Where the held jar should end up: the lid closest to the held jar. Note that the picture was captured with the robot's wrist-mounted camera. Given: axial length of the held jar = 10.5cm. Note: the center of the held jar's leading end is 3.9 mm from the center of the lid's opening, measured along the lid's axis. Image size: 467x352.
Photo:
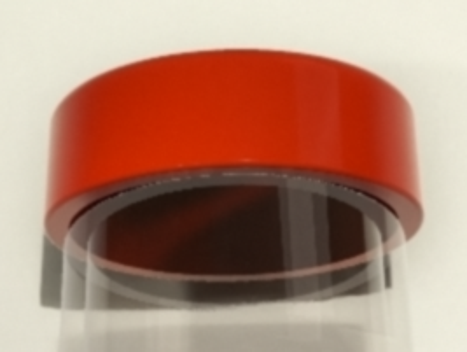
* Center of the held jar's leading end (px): (234, 246)
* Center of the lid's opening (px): (233, 227)
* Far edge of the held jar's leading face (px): (235, 308)
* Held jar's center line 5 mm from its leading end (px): (235, 289)
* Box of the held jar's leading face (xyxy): [65, 173, 404, 307]
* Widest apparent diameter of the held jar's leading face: 339 px
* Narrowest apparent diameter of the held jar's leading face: 135 px
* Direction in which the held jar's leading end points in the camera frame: [-0.02, -0.80, 0.60]
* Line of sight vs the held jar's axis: 67°
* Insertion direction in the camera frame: [-0.02, -0.87, 0.50]
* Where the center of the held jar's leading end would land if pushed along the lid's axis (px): (233, 212)
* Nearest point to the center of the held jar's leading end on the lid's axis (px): (234, 260)

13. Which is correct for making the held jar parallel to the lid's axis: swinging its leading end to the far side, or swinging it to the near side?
Near side

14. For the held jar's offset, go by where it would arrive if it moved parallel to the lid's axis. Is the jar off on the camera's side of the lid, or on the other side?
the camera's side
